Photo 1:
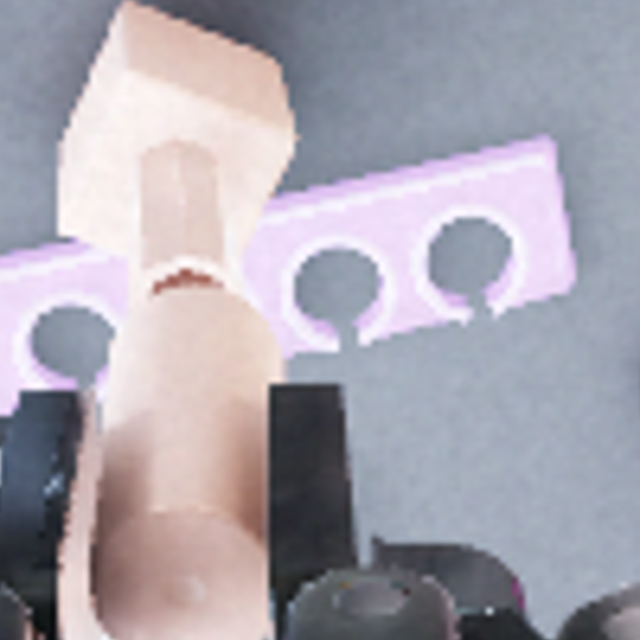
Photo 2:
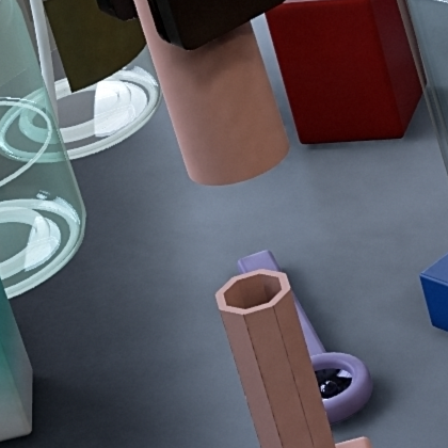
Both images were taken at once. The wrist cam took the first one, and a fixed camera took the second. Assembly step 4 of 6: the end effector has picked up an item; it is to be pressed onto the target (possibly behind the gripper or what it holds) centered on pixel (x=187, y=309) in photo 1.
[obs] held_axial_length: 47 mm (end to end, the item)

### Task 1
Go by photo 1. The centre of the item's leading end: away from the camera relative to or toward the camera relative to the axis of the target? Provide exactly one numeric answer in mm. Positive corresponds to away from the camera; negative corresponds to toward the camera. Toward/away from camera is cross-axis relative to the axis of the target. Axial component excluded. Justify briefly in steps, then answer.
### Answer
Photo 1: leading end at (196, 364), target at (187, 309)
Photo 2: leading end at (238, 158), target at (252, 291)
Let g be the gap along the axis, d the offset away from photo 1's camera, and s the offset to the right in photo 1
s ≈ 0.4 mm
In photo 1 it looks 5.8 mm out along the axis: 0.39 g + 0.92 d = 5.8
In photo 2 it looks 22.1 mm out along the axis: 0.85 g - 0.22 d - 0.47 s = 22.1
Solving: g = 25.1 mm, d = -4.3 mm
Answer: -4.3

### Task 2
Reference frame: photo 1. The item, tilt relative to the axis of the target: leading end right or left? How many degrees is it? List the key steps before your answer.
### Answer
Leading end at (196, 364)
30 mm back along its center line: (189, 499)
If it were straight, that would be at (209, 498)
The difference has a component of 20.5 px left
At about 10.96 px/mm, that's 20.5 / 10.96 = 1.9 mm
Its back end leans asin(1.9 / 30) = 4° that way, so its leading end points right
Answer: right, 4°

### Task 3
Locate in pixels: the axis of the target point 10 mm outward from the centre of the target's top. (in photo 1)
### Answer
(190, 344)

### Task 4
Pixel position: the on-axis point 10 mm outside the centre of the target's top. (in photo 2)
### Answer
(238, 243)

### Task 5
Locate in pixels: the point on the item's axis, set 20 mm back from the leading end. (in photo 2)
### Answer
(206, 55)

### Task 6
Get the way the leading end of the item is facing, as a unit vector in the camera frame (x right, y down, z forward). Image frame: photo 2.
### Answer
[0.28, 0.89, 0.37]

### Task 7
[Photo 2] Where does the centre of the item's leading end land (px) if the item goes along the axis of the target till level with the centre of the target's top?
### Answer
(273, 280)

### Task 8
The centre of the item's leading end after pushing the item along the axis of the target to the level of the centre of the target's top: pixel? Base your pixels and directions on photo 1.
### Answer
(188, 275)
